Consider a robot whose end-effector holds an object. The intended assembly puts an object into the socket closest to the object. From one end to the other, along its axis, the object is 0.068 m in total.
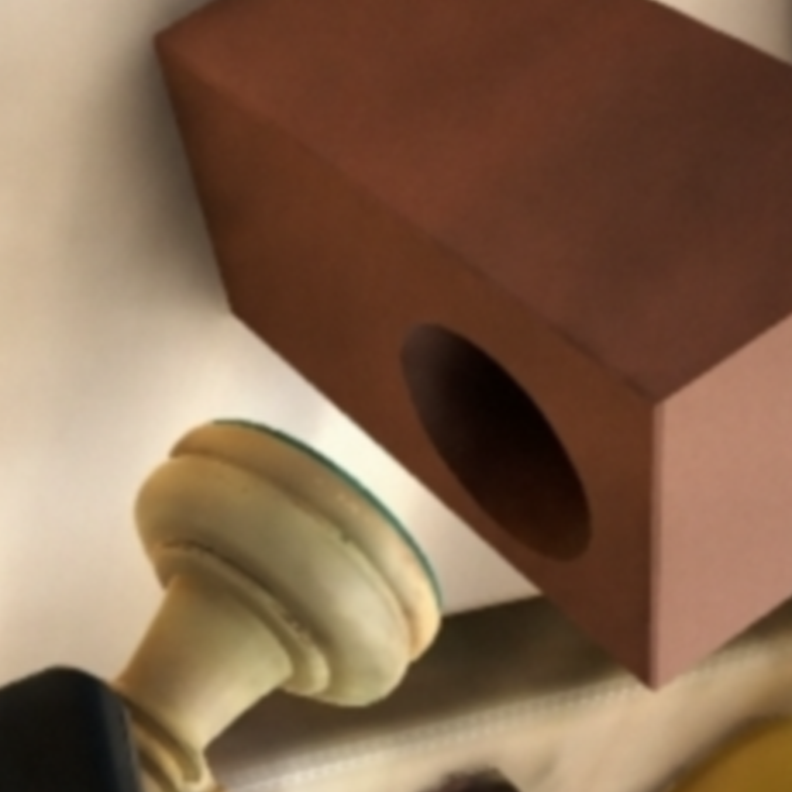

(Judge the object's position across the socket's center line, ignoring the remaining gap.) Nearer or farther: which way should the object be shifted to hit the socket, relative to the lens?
Farther
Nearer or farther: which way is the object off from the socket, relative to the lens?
Nearer
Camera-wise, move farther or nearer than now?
Farther
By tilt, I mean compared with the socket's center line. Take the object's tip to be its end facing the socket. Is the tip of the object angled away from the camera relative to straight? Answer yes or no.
yes
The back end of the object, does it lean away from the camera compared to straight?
No
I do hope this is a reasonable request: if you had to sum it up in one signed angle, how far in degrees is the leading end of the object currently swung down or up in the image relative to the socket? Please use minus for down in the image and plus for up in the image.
+14.9°
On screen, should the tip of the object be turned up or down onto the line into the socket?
down
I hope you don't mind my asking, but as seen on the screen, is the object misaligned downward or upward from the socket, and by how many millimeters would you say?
Upward, 2.7 mm
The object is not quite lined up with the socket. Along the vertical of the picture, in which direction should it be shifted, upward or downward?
Downward
